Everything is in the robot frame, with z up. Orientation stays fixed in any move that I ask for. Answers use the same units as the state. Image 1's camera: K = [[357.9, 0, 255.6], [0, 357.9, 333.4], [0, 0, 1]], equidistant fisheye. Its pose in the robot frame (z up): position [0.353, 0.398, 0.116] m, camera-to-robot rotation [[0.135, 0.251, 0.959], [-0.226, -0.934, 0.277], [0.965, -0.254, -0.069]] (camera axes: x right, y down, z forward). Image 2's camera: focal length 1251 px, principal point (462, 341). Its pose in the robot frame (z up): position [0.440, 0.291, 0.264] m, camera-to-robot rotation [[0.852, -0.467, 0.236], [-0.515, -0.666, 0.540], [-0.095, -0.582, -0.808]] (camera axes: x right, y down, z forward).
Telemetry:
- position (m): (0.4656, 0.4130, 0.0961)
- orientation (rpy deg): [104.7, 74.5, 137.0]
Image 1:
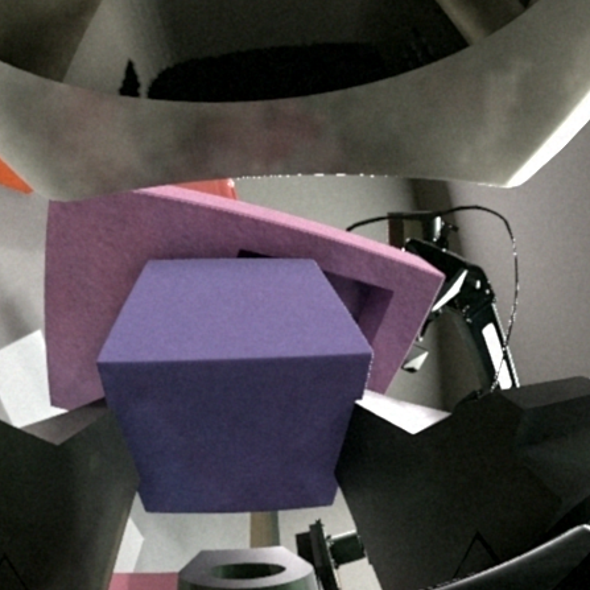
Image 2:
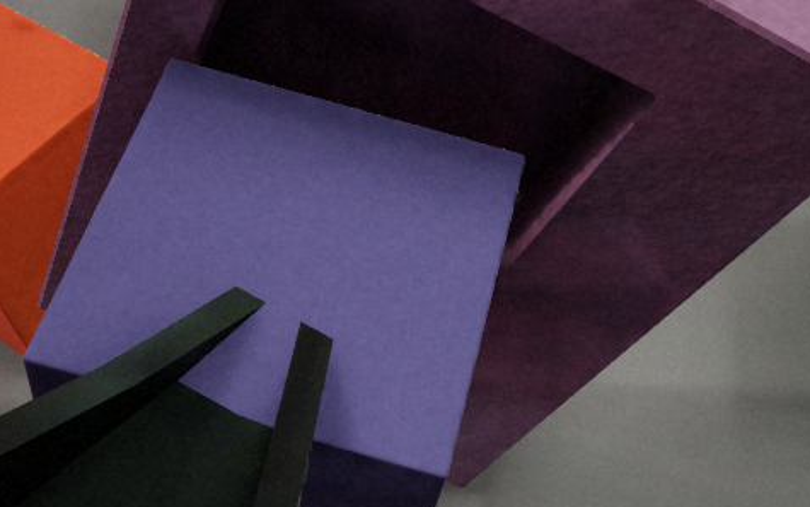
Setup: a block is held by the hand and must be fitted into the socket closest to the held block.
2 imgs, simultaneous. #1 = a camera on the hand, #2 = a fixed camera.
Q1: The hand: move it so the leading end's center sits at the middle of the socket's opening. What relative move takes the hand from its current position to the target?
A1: (0.0101, -0.0083, 0.0229)
